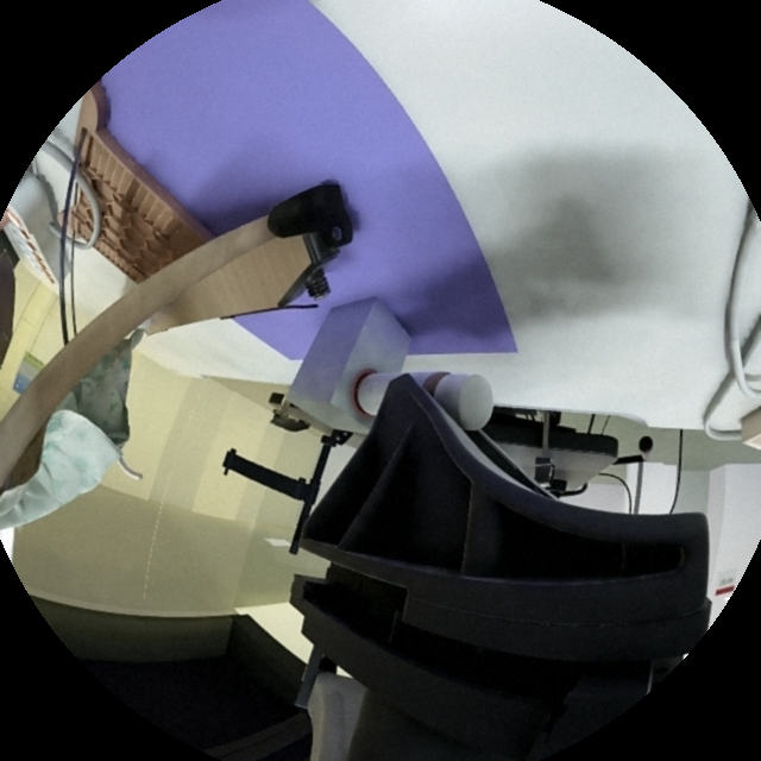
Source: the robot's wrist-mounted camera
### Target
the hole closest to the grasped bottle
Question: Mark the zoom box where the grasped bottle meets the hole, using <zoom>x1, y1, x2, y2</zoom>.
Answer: <zoom>340, 250, 550, 460</zoom>
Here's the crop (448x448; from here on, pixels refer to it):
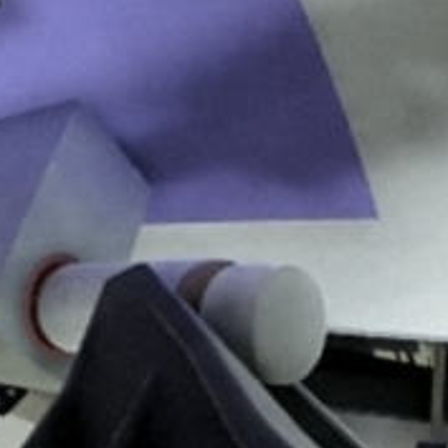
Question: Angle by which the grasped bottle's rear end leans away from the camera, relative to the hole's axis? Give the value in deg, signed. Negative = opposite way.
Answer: -19
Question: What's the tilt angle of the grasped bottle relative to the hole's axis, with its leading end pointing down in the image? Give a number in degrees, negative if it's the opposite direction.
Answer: -1
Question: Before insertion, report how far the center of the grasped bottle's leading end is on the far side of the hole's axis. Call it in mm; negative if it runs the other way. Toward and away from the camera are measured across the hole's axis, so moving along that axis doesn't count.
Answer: 0.0
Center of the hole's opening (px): (61, 305)
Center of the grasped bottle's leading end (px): (71, 307)
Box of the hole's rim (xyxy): [29, 261, 89, 350]
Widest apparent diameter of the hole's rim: 89 px
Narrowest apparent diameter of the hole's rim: 60 px
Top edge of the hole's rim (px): (63, 261)
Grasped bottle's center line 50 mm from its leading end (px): (189, 317)
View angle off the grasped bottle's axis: 29°
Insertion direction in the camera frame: [-0.77, 0.00, 0.64]
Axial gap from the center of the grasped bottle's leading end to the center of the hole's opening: 3.6 mm
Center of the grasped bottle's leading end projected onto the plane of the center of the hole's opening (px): (61, 307)
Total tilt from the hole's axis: 19°
